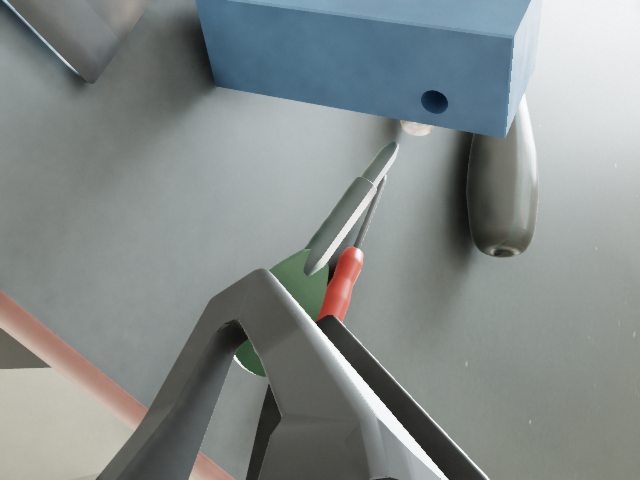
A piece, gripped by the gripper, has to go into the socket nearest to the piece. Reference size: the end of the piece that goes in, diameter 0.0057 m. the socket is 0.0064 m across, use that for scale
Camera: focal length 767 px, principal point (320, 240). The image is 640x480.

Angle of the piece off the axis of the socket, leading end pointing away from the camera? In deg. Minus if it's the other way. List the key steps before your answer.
If it were straight, the piece would be seen about 44° from end-on
It's seen about 63° from end-on
Its rear end leans 63 - 44 = 19° farther from the camera, so its leading end points closer to the camera
Answer: -19
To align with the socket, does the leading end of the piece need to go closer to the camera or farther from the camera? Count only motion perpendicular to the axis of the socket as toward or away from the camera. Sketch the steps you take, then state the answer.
Leading end at (395, 143), socket at (434, 102)
Gap along the axis ≈ 11.3 mm
Pushed straight in, it lands at (412, 114)
Its miss has a component of 21.2 px farther from the camera
Scale that way ≈ 3.33 px/mm
Offset = 21.2 / 3.33 = 6.4 mm
Answer: Closer
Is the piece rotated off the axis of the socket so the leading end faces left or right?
Right
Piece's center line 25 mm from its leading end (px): (334, 226)
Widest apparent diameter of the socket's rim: 28 px
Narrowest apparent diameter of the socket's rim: 22 px
